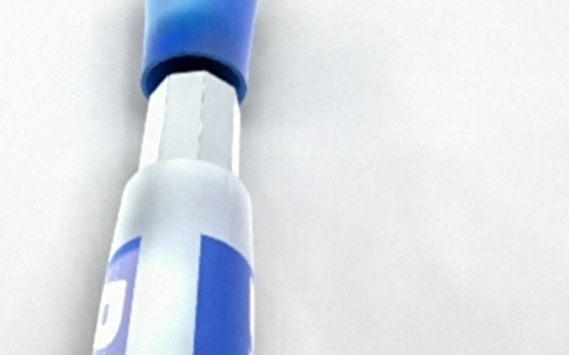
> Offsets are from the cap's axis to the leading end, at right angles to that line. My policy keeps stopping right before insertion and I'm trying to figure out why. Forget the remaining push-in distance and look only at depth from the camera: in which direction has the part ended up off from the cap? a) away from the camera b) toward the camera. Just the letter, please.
b
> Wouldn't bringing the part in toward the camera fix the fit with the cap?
No
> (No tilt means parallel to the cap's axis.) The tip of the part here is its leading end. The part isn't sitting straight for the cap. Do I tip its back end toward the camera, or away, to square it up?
Away
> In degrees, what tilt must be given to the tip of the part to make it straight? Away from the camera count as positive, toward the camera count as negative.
-12°
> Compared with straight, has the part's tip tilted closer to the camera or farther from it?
Farther from the camera.
